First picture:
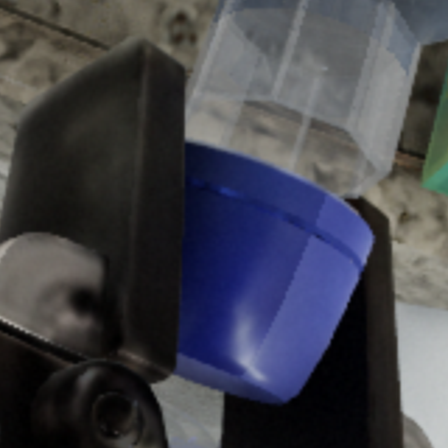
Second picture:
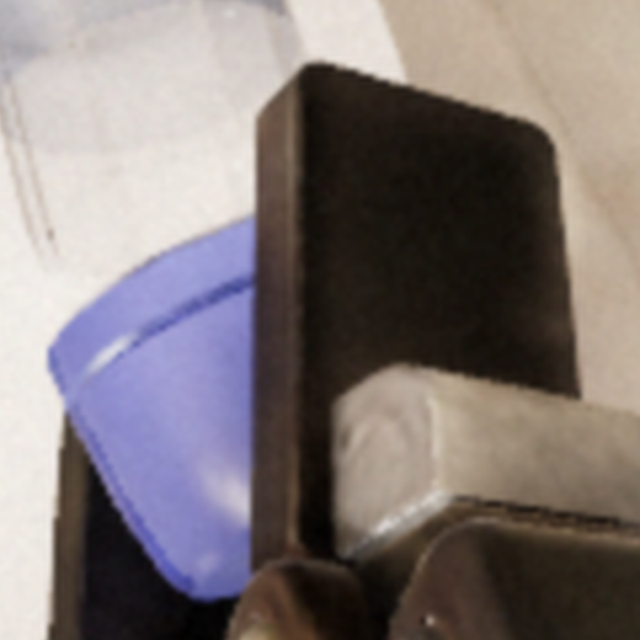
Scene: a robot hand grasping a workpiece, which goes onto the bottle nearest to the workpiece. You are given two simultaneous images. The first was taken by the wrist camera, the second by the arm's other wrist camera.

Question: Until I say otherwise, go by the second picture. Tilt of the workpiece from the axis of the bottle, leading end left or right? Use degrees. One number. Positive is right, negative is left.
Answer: -7
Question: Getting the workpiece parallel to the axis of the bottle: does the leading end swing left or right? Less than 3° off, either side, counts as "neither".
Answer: right
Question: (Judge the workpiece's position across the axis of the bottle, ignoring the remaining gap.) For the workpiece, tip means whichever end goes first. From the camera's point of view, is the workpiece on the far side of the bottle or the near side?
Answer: The far side
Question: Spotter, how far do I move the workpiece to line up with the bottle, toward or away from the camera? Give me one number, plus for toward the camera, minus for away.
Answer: +2 mm
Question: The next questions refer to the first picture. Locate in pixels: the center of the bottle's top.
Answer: (279, 149)
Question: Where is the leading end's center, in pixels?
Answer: (244, 191)
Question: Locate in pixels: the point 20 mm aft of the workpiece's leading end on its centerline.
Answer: (180, 352)
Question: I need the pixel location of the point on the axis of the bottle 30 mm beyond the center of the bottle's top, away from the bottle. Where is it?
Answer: (196, 390)
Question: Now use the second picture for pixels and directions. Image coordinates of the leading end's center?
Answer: (234, 282)
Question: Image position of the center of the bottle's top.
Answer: (188, 213)
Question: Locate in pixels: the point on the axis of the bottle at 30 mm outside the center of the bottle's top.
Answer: (303, 578)
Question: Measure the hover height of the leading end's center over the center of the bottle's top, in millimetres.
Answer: 6 mm
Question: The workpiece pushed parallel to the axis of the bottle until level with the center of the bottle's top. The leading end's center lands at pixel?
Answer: (213, 215)
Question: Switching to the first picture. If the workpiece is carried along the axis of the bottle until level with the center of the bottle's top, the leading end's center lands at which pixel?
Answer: (258, 148)
